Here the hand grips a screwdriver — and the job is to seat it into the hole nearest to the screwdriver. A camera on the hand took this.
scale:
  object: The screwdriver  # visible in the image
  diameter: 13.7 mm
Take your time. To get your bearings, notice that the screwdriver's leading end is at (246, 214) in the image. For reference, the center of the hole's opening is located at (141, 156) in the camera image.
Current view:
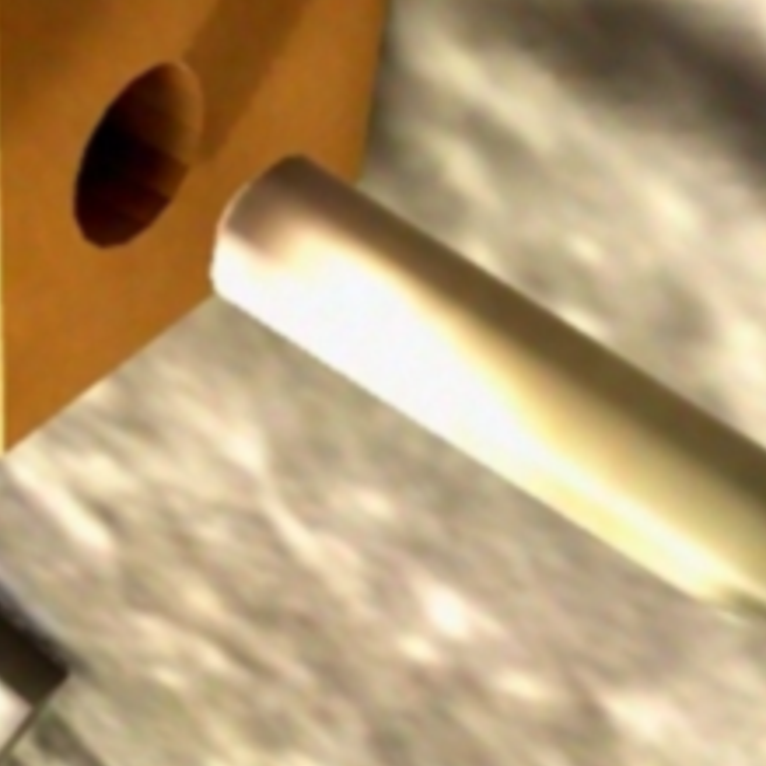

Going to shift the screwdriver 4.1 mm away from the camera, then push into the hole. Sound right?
No. That move goes the wrong way. Swing the screwdriver's rear end 4 deg up in the image, pivoting on its leading end. Shift the screwdriver 4.1 mm towards the camera. Then push it straight in.
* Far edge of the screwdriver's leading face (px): (273, 229)
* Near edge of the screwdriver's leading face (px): (217, 198)
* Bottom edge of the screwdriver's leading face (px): (208, 276)
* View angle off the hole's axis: 62 deg
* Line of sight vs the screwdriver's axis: 66 deg
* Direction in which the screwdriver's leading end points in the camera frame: [-0.84, -0.54, 0.07]
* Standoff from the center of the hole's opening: 8.4 mm
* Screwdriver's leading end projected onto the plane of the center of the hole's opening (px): (163, 168)
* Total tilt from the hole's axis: 4 deg
